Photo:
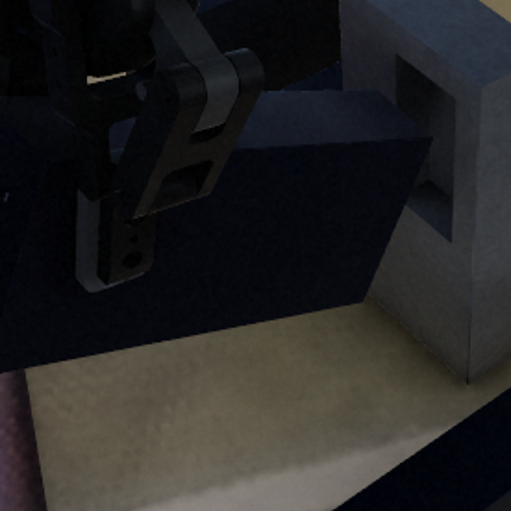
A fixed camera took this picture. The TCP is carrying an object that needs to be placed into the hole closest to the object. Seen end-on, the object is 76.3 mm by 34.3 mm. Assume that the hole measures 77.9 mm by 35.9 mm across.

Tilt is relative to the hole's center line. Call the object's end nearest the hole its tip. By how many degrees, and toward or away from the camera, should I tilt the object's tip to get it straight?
21 degrees, toward the camera.

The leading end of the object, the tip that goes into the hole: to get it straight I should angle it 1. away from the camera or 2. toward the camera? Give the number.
2

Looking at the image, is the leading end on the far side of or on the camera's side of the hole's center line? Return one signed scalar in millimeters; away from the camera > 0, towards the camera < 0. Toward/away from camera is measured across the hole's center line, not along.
-4.8

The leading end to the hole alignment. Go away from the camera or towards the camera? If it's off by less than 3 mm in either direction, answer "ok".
away

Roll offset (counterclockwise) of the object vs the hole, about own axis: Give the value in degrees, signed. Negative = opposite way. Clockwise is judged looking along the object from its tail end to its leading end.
-1
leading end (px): [369, 197]
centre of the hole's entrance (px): [424, 151]
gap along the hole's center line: 33.1 mm
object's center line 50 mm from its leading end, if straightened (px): [259, 258]
